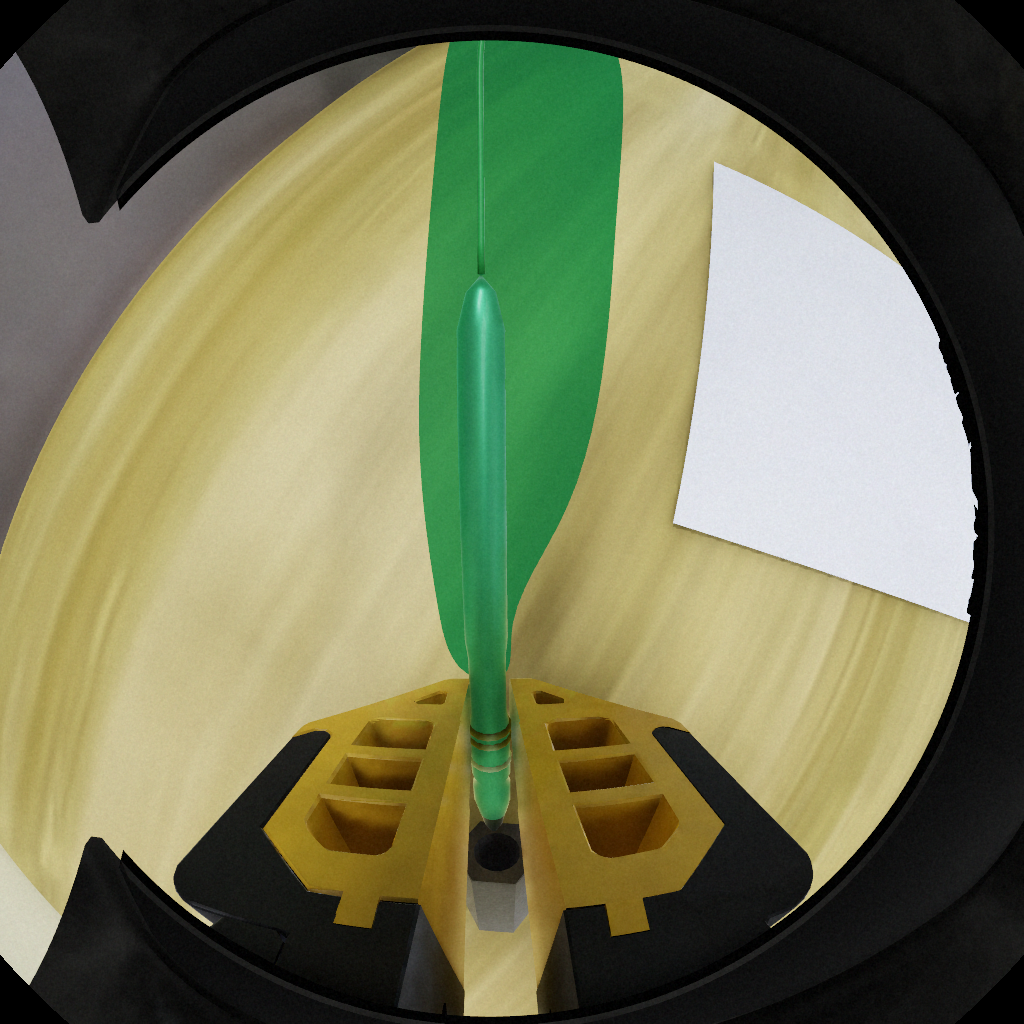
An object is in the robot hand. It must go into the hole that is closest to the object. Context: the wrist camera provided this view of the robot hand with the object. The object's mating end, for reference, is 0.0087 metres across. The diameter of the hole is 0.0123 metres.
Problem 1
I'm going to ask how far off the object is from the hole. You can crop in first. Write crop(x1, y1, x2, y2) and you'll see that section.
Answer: crop(430, 730, 570, 870)
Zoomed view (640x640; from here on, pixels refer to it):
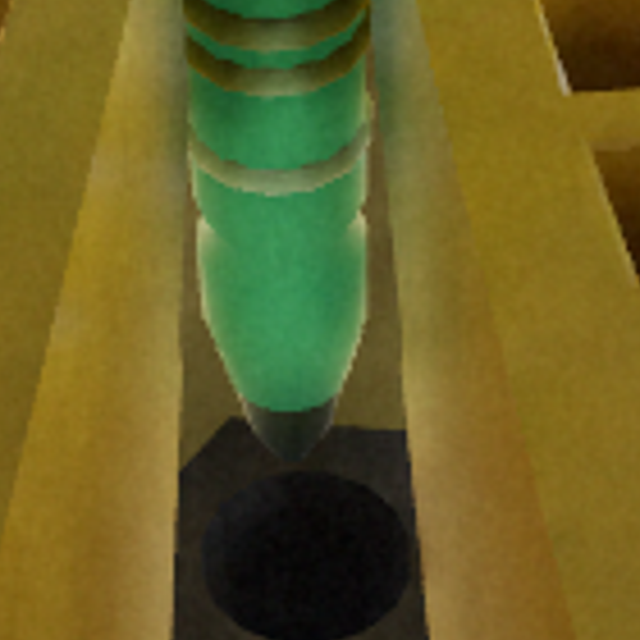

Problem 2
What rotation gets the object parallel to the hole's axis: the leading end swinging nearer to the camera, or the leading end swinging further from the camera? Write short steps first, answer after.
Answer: If it were straight, the object would be seen about 29° from end-on
It's seen about 34° from end-on
Its rear end leans 34 - 29 = 5° further from the camera, so its leading end points nearer to the camera
=> Further

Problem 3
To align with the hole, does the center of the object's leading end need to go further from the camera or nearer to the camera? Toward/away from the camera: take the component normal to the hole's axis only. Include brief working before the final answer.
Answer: Leading end at [292, 452], hole at [305, 556]
Gap along the axis ≈ 6.3 mm
Pushed straight in, it lands at [294, 500]
Its miss has a component of 56.9 px further from the camera
Scale that way ≈ 14.0 px/mm
Offset = 56.9 / 14.0 = 4.1 mm
=> Nearer

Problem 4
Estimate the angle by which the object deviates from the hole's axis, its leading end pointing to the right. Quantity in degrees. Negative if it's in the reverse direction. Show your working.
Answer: Leading end at [292, 452]
30 mm back along its center line: [276, 119]
If it were straight, that would be at [282, 163]
The difference has a component of 4.4 px to the left
At about 20.86 px/mm, that's 4.4 / 20.86 = 0.2 mm
Its rear end leans asin(0.2 / 30) = 0° that way
=> 0

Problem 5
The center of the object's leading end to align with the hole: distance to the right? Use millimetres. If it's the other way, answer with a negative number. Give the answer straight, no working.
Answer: 0.6
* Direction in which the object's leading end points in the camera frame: [0.00, 0.96, 0.29]
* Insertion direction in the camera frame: [-0.01, 0.92, 0.38]
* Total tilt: 6°
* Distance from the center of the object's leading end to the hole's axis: 4.1 mm
